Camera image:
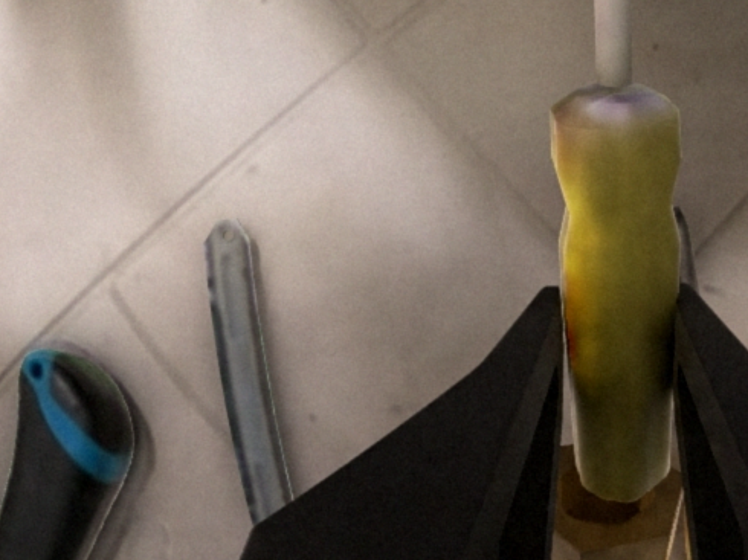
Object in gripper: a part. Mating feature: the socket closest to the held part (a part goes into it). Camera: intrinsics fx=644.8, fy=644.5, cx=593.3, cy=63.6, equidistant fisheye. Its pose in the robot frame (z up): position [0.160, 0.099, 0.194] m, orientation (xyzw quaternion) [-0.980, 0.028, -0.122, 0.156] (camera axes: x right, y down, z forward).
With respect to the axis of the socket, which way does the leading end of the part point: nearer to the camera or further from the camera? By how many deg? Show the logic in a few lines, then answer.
Leading end at (623, 481)
50 mm back along its center line: (621, 305)
If it were straight, that would be at (640, 297)
The difference has a component of 8.0 px nearer to the camera
At about 3.06 px/mm, that's 8.0 / 3.06 = 2.6 mm
Its tail end leans asin(2.6 / 50) = 3° that way, so its leading end points further from the camera
So: further, 3 deg

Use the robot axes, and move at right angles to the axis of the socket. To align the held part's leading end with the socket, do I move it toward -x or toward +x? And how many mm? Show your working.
Move to the right ≈ -3.6 mm, along [0.94, -0.17, 0.28]
Move further from the camera ≈ -0.4 mm, along [0.33, 0.48, -0.81]
x: -3.6 × 0.94 + -0.4 × 0.33 = -3.5 mm
So: -x, 3.5 mm

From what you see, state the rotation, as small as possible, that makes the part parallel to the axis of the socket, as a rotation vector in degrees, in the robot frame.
[-2, 2, -4]

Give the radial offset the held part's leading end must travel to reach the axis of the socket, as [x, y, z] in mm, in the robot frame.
[-3.6, 0.4, -0.7]

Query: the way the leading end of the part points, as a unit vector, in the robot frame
[0.08, -0.84, -0.53]

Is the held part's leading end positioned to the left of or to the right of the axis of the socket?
right

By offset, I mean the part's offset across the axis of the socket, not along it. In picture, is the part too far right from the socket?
Yes
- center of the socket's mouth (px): (605, 489)
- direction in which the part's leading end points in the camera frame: [0.03, 0.97, 0.26]
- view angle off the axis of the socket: 40 deg
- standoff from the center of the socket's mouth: 2.9 mm
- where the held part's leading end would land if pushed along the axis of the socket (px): (622, 489)
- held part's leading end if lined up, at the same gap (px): (606, 481)
